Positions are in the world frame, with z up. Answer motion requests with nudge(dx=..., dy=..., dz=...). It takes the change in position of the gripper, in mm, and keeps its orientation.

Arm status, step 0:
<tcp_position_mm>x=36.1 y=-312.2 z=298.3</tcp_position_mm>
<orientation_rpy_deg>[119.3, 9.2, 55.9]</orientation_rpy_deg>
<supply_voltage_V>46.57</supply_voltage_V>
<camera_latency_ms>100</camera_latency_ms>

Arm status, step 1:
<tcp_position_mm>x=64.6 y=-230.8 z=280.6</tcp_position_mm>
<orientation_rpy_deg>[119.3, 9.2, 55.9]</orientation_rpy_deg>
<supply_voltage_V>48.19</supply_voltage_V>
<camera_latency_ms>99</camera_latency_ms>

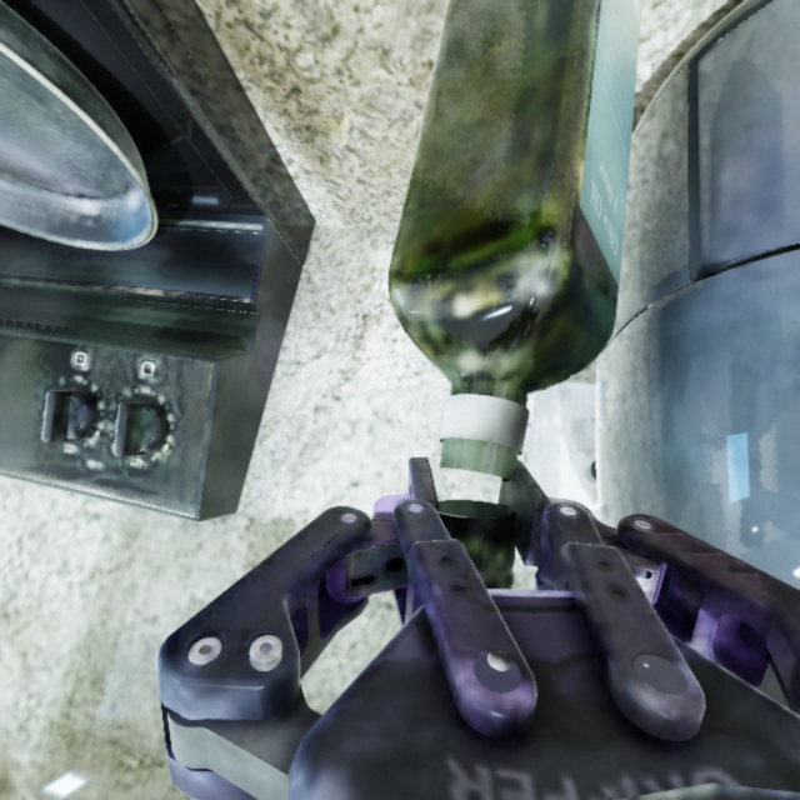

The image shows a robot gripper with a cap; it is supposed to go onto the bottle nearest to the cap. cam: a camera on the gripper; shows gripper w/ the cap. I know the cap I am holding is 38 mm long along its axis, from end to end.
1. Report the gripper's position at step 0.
x=36.1 y=-312.2 z=298.3
